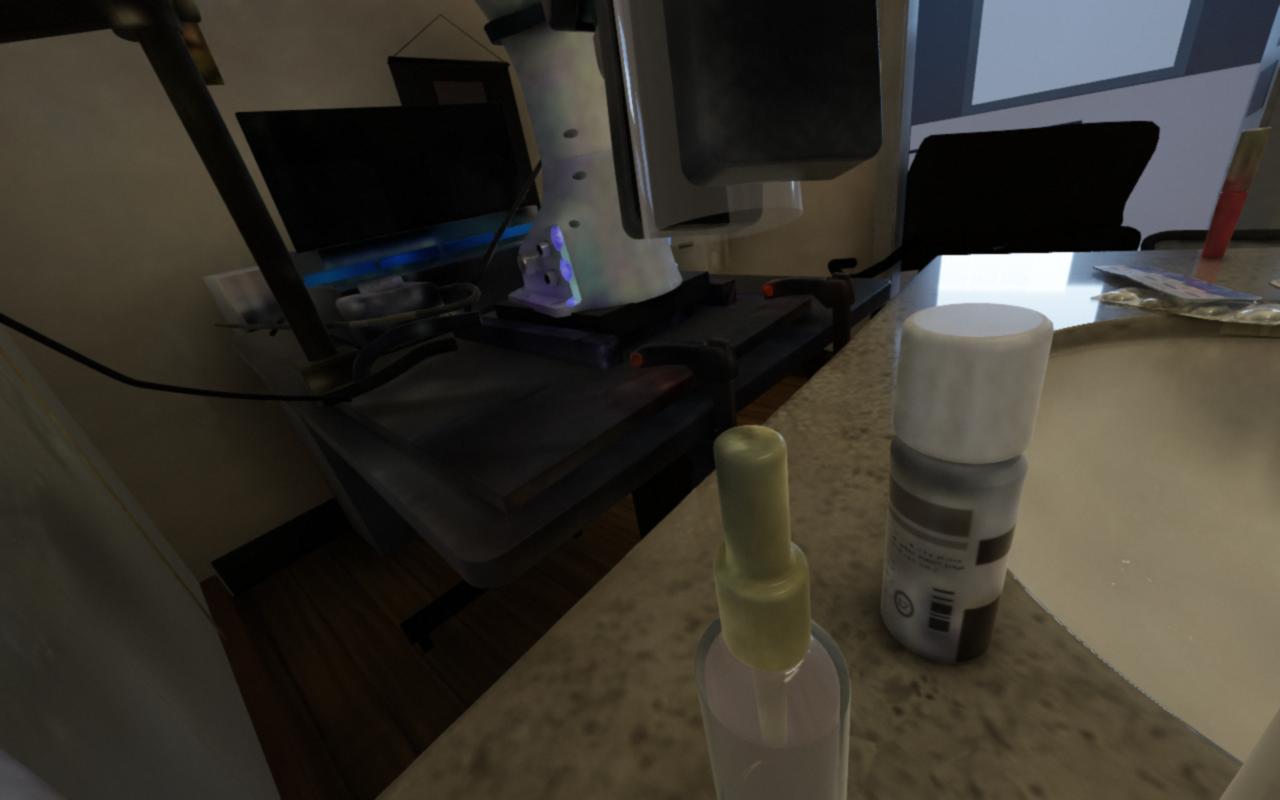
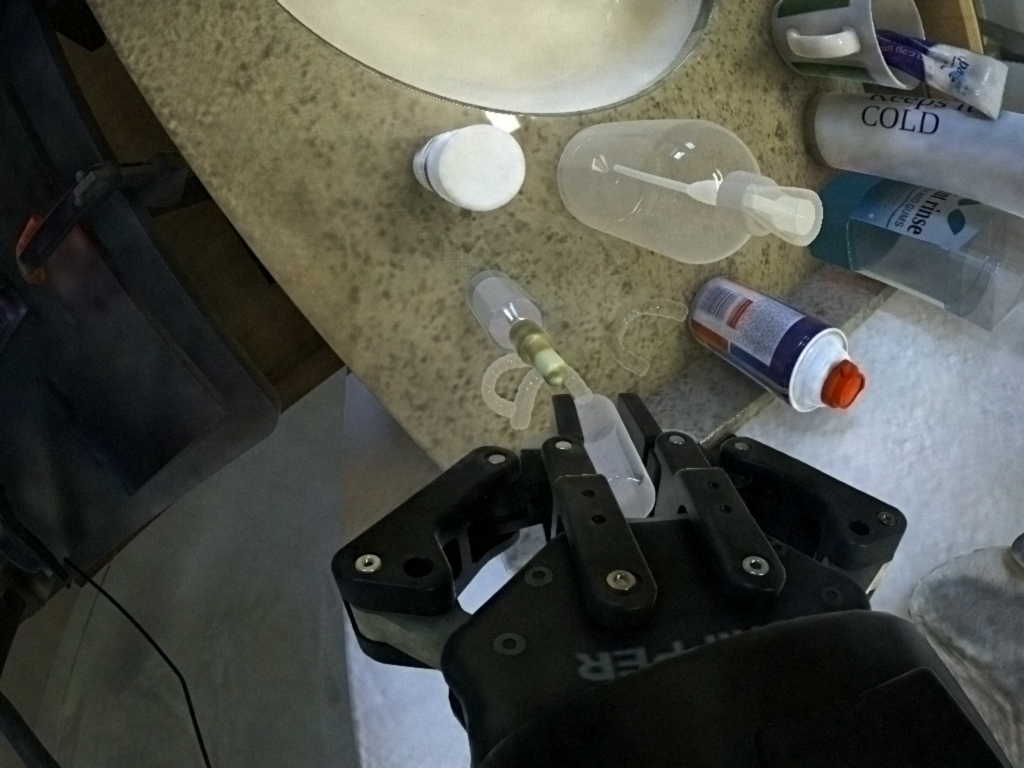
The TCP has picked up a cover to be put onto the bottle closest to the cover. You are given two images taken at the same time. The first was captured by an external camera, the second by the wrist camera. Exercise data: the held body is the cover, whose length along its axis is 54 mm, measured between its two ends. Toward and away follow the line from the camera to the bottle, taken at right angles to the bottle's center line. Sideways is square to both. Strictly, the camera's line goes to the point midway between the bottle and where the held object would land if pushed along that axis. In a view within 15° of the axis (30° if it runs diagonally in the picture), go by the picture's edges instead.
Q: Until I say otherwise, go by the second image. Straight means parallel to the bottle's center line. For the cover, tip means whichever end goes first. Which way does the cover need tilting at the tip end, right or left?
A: Left
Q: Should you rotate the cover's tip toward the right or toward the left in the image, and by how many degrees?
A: Toward the left, 7.8°
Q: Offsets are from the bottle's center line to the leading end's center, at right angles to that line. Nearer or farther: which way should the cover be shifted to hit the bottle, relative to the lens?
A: Nearer
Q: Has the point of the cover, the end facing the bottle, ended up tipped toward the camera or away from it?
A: Away from it
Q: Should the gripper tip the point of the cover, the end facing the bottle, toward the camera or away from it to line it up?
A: Toward the camera
